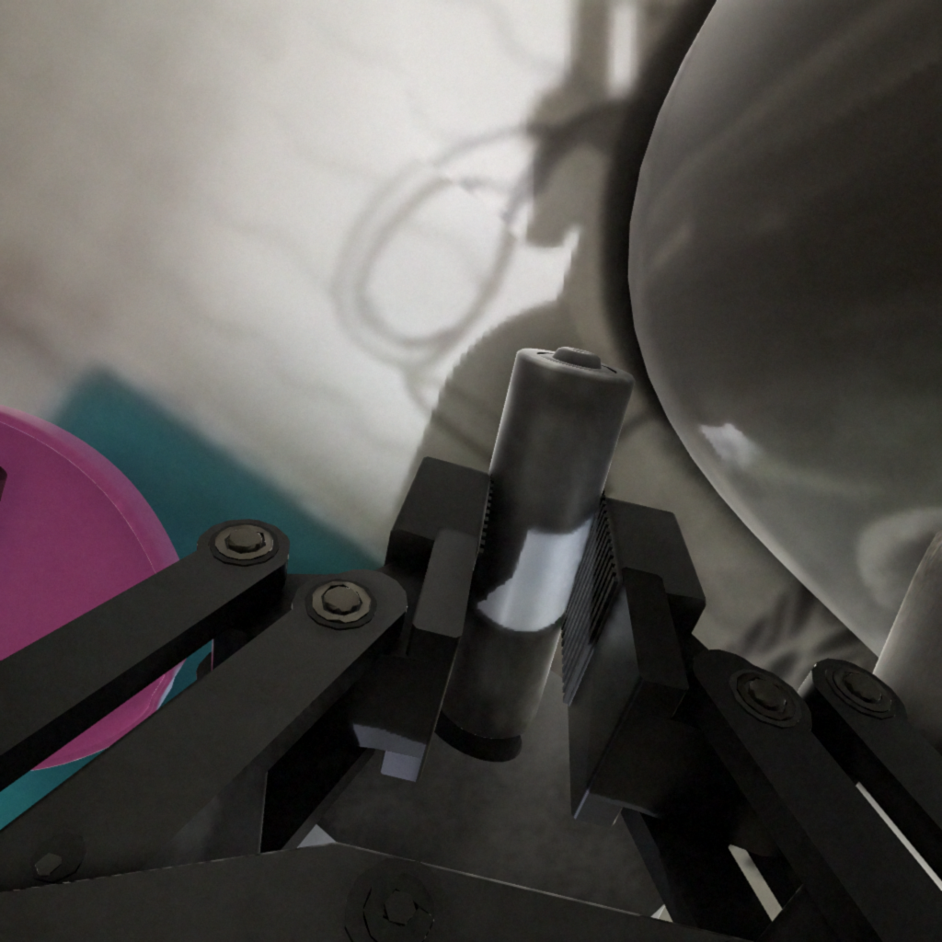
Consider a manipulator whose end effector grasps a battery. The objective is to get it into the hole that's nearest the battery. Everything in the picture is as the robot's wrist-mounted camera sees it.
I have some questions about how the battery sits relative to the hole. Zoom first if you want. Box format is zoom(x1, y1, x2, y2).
zoom(330, 380, 830, 880)
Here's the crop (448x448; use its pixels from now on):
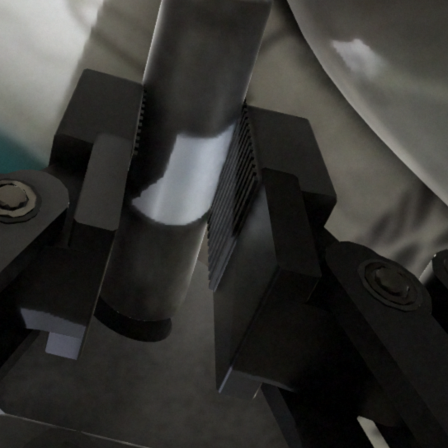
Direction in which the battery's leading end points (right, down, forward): [-0.21, 0.93, 0.30]
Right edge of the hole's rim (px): (171,330)
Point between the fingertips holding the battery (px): (179,124)
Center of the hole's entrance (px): (127,307)
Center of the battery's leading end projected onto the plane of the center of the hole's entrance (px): (131,308)

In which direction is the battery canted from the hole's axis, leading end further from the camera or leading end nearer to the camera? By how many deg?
9 degrees further
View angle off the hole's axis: 61 degrees
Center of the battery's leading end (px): (139,291)
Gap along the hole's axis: 3.1 mm
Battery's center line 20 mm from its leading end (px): (170,172)
